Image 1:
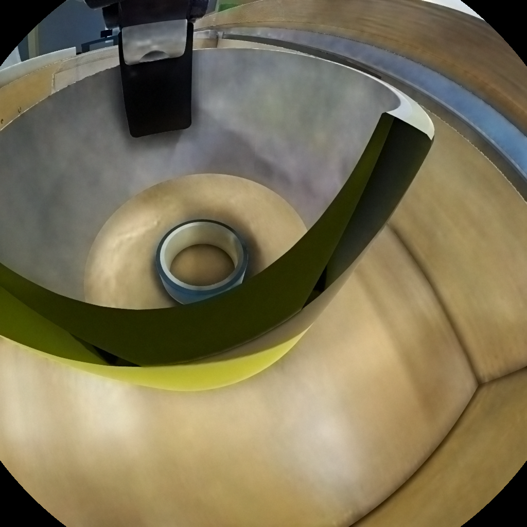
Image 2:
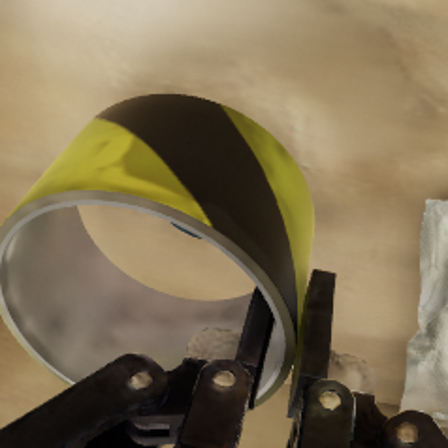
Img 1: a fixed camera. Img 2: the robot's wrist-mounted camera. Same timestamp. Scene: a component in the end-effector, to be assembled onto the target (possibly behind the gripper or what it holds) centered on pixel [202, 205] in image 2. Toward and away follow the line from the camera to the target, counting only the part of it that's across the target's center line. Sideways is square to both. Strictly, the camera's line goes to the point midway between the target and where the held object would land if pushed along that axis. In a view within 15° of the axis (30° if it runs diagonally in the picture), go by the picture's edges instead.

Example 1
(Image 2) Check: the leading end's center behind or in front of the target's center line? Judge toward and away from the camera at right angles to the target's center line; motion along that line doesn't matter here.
in front

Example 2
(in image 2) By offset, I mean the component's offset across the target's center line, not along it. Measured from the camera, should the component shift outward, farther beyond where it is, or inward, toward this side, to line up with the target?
Outward

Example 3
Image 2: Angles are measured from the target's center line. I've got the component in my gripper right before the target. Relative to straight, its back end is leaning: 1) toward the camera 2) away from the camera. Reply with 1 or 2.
1

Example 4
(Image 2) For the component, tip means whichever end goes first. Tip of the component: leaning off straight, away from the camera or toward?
Away

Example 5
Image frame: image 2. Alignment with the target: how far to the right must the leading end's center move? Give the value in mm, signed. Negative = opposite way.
4.8

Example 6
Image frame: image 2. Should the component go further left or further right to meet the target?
right
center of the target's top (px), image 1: (201, 252)
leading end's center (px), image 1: (190, 244)
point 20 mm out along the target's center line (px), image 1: (200, 212)
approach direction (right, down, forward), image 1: [-0.20, 0.55, 0.81]
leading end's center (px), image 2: (183, 213)
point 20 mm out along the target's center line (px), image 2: (185, 245)
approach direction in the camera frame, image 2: [0.23, -0.64, 0.74]
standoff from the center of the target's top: 10.6 mm
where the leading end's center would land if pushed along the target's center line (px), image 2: (192, 193)
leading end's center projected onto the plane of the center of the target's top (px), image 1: (191, 263)

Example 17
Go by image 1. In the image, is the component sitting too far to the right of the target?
No

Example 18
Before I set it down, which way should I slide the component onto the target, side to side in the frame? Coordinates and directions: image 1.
Right
